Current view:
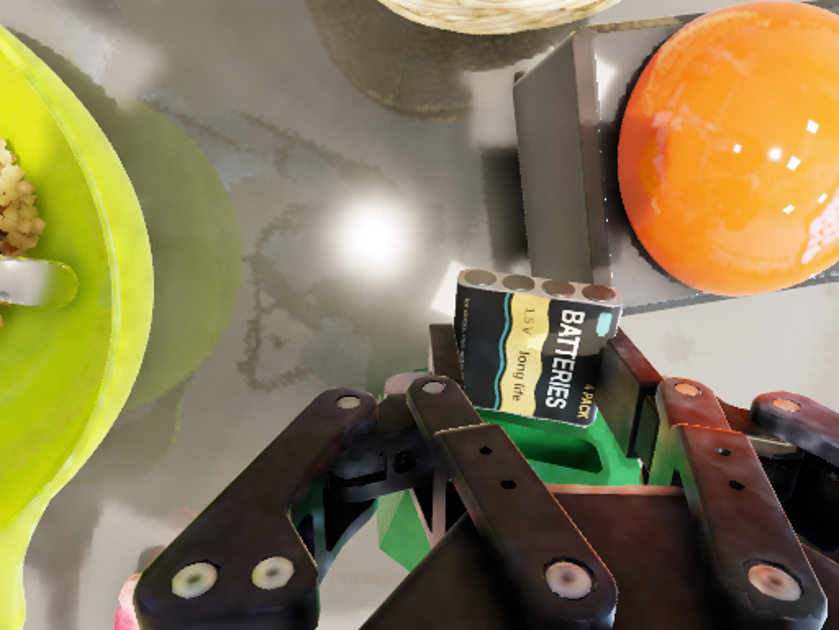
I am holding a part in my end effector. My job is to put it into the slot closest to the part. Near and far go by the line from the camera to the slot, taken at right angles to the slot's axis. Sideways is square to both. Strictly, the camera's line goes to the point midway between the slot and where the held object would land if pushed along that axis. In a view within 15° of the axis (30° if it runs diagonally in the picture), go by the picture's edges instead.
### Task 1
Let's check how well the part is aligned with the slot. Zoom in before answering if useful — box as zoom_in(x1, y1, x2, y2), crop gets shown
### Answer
zoom_in(350, 170, 690, 510)
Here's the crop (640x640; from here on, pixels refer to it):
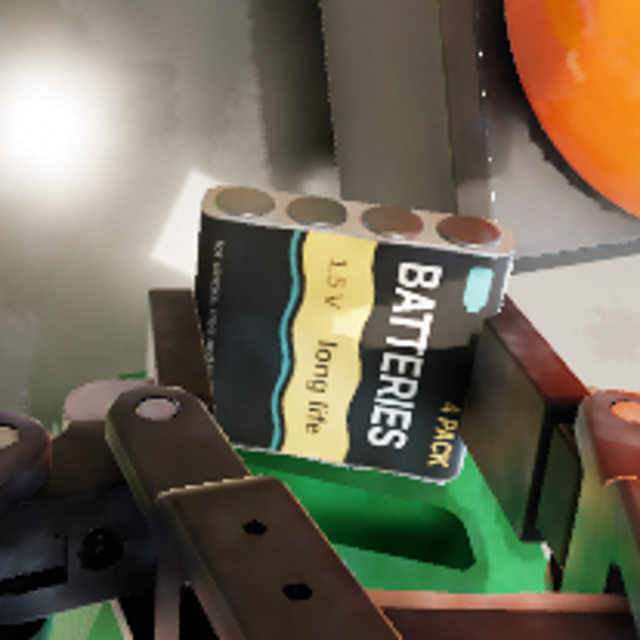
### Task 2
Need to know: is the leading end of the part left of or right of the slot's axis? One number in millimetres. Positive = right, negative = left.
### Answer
-8.8
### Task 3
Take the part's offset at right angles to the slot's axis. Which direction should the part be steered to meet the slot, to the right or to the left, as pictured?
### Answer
It should be steered to the right.
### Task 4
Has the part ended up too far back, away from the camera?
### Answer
Yes
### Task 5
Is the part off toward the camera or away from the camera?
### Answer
away from the camera
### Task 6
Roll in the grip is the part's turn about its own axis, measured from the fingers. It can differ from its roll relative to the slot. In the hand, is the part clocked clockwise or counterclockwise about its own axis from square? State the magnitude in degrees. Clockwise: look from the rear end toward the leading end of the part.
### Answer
clockwise, 13.9°
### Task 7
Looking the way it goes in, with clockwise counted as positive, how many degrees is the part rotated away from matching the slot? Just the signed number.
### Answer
+13.8
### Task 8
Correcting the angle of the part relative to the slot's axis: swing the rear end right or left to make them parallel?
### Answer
right
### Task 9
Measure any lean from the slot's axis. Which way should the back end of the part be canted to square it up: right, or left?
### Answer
It should be canted right.
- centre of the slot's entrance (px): [340, 513]
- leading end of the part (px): [319, 443]
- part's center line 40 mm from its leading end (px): [351, 232]
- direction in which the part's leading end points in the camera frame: [-0.03, 0.86, 0.51]
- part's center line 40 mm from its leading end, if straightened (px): [425, 255]
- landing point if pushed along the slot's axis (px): [302, 472]
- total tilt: 15.8°
